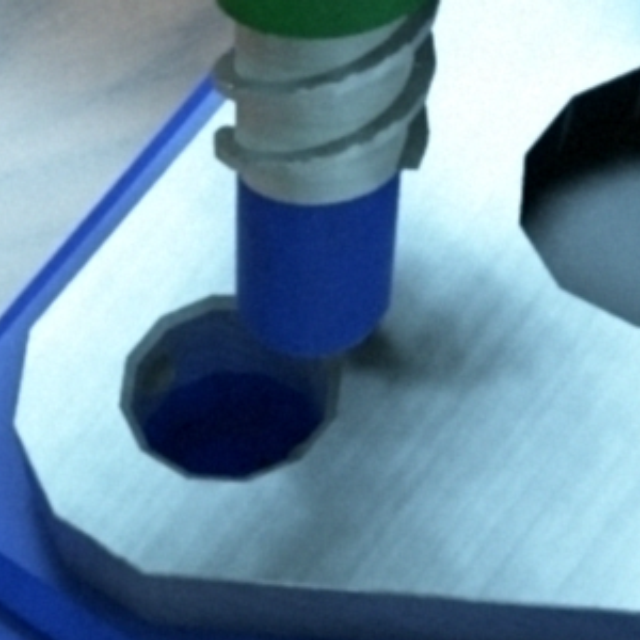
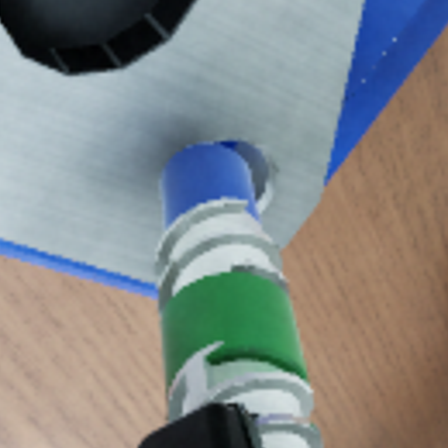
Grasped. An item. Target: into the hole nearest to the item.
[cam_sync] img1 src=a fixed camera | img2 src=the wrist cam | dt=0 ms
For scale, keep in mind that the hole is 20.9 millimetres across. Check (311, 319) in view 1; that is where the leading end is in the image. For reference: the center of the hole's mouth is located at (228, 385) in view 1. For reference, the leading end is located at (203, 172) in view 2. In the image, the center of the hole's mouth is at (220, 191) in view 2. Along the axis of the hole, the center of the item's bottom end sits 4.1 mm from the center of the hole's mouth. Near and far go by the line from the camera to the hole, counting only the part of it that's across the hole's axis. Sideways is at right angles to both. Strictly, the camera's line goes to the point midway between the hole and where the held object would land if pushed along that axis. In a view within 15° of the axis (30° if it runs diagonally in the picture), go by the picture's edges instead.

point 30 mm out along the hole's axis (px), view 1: (223, 225)
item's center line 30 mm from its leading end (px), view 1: (322, 67)
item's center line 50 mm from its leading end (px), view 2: (235, 375)
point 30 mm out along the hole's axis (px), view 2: (295, 290)
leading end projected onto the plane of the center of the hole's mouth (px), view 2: (194, 159)
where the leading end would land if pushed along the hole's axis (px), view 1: (310, 339)
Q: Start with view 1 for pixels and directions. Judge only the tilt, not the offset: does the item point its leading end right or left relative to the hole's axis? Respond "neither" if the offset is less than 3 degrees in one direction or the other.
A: neither
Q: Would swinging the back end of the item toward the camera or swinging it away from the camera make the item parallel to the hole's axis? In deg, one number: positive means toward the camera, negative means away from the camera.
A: 19
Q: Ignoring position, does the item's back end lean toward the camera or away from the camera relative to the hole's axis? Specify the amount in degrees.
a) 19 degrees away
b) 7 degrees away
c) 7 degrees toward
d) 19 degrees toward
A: a
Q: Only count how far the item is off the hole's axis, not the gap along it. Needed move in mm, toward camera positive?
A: 5.4 mm
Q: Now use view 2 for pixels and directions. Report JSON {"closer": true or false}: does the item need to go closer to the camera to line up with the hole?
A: {"closer": false}
